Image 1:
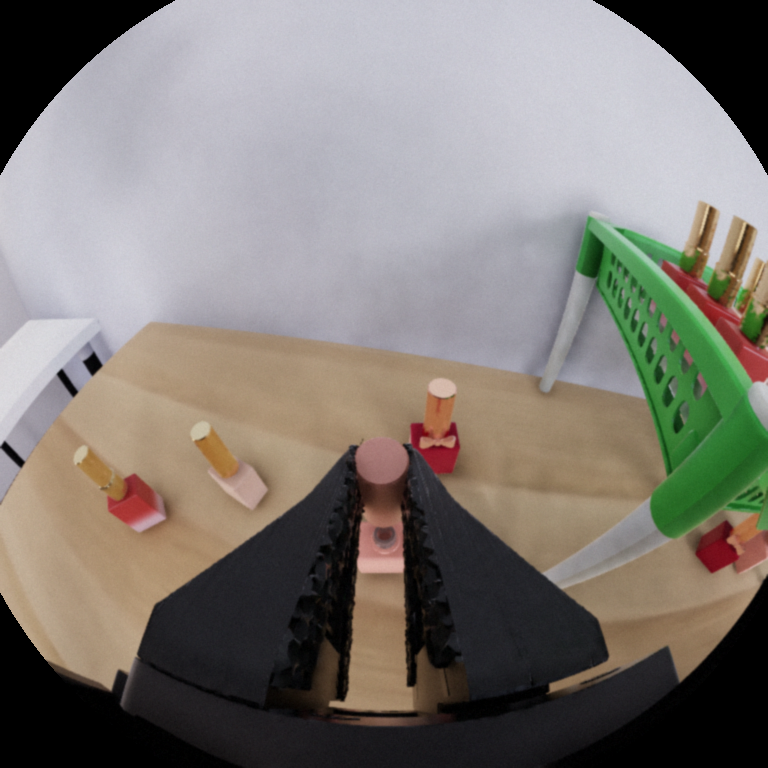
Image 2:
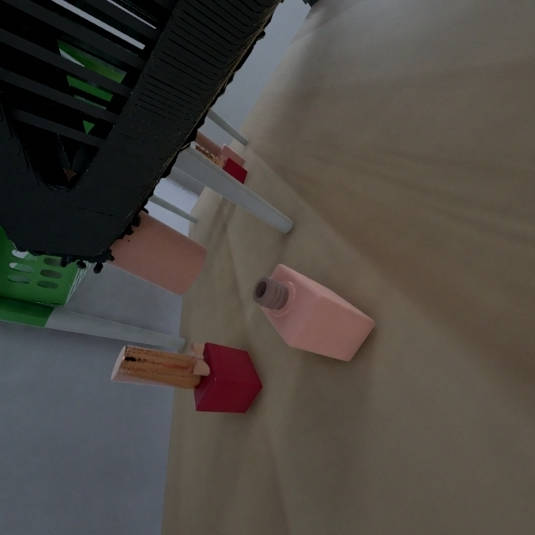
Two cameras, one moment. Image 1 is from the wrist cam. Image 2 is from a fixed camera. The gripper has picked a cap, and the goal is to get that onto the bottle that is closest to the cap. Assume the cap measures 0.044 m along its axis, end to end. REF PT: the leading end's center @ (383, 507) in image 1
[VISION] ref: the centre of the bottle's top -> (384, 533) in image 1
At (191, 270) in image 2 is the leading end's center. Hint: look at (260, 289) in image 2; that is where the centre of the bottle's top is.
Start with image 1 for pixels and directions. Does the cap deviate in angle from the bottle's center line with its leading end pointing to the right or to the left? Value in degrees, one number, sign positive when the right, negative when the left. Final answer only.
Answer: 0
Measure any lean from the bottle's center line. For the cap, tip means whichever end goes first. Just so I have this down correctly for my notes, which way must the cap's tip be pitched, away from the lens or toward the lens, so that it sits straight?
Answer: Toward
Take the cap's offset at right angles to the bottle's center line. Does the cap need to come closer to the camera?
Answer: Yes.
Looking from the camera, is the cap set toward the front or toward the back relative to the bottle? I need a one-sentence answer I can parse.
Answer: It is set toward the back.
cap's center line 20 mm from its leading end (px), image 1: (382, 490)
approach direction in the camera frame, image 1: [0.03, 0.72, 0.69]
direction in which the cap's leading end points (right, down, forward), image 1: [0.01, 0.65, 0.76]
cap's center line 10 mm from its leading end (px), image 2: (160, 254)
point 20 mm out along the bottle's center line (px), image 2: (212, 269)
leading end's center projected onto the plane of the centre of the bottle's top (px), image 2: (256, 296)
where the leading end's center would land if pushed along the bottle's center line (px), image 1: (385, 527)
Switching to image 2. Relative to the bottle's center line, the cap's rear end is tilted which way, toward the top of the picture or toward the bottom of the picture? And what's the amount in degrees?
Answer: up, 6°
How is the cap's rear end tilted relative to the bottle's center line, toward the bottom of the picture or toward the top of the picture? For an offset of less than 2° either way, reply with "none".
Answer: up
